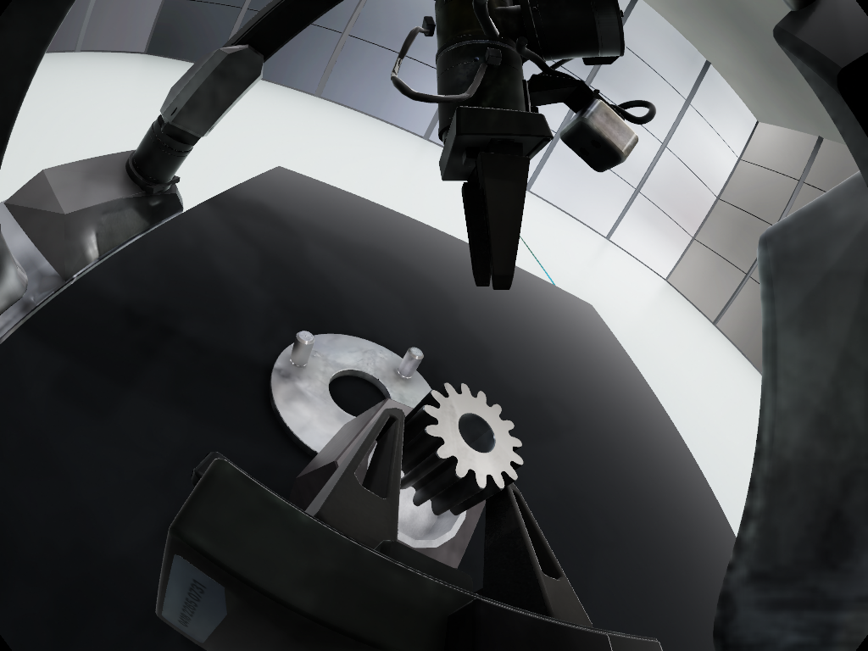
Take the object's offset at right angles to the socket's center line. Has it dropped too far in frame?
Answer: No
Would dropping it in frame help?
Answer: Yes
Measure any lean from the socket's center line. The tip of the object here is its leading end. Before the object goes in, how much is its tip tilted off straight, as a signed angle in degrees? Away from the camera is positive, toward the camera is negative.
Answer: +3°
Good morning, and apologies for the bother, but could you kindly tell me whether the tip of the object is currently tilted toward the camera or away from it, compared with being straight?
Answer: Away
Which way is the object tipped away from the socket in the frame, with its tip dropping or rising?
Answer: dropping
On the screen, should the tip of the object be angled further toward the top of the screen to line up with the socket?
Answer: Yes
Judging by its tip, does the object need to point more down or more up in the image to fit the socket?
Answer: up
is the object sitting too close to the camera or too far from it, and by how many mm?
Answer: too close to the camera, 2.3 mm
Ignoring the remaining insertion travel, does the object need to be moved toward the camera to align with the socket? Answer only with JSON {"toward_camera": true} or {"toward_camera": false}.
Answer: {"toward_camera": false}
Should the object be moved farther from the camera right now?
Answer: Yes
